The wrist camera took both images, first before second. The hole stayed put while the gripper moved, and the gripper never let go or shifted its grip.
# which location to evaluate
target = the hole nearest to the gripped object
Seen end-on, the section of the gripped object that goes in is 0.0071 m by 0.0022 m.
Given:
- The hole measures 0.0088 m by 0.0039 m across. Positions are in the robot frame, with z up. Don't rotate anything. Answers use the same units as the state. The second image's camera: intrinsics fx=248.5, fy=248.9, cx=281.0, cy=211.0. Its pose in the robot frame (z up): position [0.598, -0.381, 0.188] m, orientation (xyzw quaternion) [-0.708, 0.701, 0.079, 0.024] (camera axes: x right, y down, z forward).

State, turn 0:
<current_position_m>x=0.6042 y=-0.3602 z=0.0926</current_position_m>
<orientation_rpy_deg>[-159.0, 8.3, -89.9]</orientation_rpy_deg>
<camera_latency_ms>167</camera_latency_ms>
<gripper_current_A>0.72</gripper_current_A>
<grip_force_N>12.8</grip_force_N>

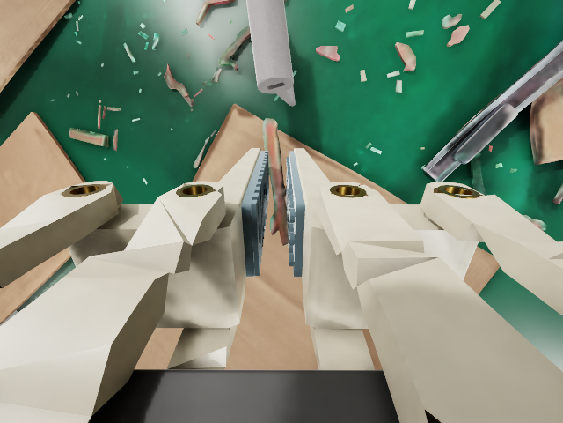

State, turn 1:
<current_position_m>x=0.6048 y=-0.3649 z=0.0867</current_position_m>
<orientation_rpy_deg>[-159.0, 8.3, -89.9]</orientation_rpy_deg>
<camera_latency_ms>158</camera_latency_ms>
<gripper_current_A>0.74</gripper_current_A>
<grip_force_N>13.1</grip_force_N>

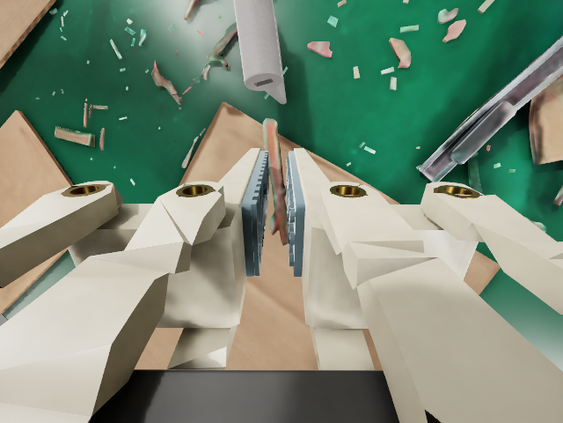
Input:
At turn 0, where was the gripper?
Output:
x=0.6042 y=-0.3602 z=0.0926
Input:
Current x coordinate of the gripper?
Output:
0.6048
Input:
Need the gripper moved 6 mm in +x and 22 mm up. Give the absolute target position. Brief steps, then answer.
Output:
Now at x=0.6048 y=-0.3649 z=0.0867
Move by x=0.0060 y=0.0000 z=0.0220
x: 0.6048 + 0.0060 = 0.6108
y: -0.3649 + 0.0000 = -0.3649
z: 0.0867 + 0.0220 = 0.1087
Answer: x=0.6108 y=-0.3649 z=0.1087
